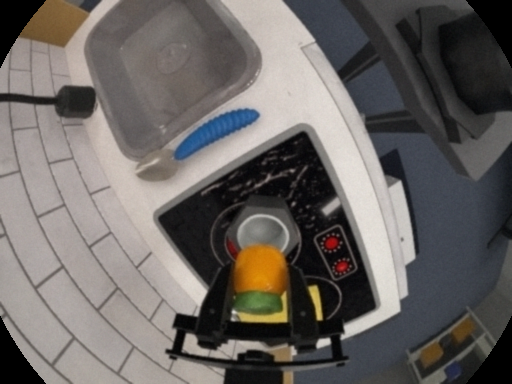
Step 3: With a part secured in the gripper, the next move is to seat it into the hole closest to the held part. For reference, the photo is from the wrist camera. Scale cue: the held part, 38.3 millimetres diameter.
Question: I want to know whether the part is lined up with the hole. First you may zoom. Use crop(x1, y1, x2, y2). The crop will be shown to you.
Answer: crop(200, 180, 340, 320)
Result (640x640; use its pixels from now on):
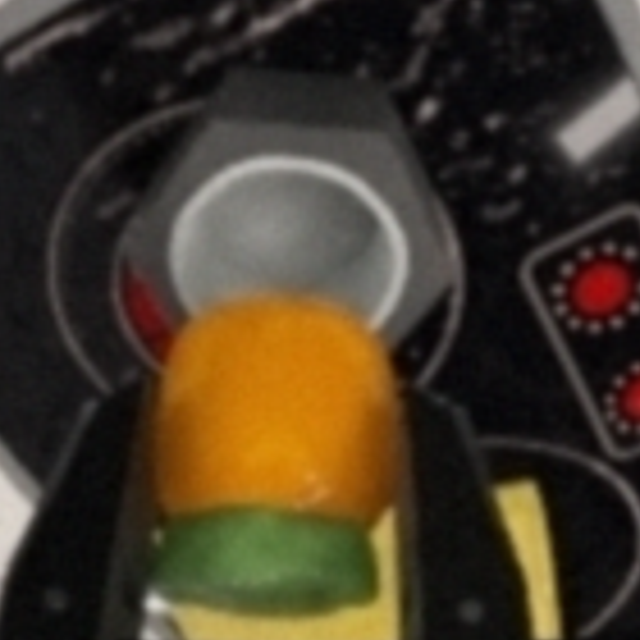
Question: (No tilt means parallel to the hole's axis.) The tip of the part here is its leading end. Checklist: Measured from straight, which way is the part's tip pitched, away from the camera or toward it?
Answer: The tip is pitched 30.1° toward the camera.
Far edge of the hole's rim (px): (278, 352)
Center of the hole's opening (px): (287, 265)
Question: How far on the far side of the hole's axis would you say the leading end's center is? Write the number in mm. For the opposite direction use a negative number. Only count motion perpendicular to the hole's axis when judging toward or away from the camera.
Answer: 3
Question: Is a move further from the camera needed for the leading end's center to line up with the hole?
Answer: No
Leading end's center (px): (283, 331)
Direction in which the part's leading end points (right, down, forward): [0.07, -0.71, 0.70]
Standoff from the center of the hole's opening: 18 mm
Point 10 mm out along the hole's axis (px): (285, 292)
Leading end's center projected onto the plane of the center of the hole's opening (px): (288, 279)
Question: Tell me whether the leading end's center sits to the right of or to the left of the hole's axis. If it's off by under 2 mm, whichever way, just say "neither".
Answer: neither
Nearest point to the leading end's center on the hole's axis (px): (282, 316)
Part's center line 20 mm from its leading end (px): (276, 442)
